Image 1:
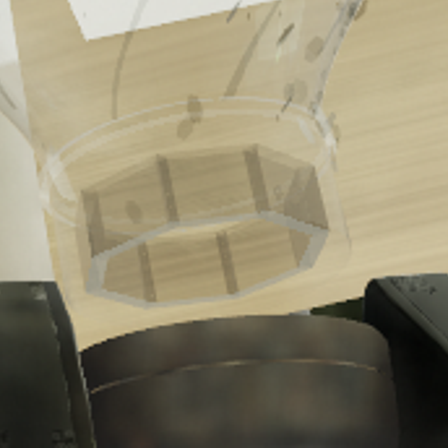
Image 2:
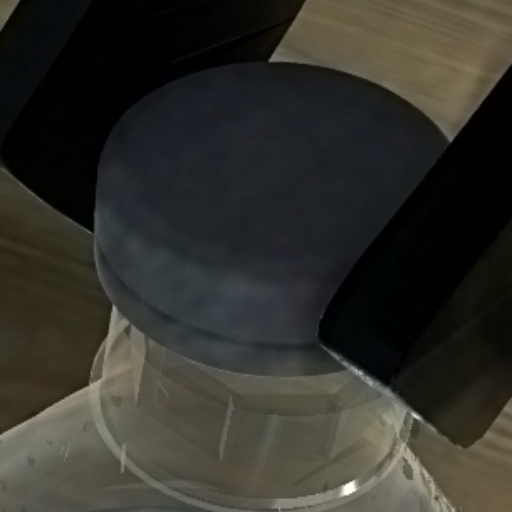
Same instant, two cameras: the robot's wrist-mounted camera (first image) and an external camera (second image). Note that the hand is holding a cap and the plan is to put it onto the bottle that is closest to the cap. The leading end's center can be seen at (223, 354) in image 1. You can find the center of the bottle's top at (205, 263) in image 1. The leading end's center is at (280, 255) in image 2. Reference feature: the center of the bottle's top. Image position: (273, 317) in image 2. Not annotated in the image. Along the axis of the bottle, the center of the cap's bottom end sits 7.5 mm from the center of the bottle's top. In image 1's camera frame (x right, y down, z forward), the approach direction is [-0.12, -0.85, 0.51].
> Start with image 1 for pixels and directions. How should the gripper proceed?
Tilt the cap's rear end 4.4° right and 4.8° to the near side, pivoting on its leading end. Then guide it straight on.
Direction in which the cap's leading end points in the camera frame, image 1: [-0.06, -0.90, 0.43]
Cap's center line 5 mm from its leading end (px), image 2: (284, 205)
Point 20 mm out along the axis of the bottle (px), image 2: (321, 114)
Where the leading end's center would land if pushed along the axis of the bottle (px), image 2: (263, 327)
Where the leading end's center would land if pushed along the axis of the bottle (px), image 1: (206, 269)
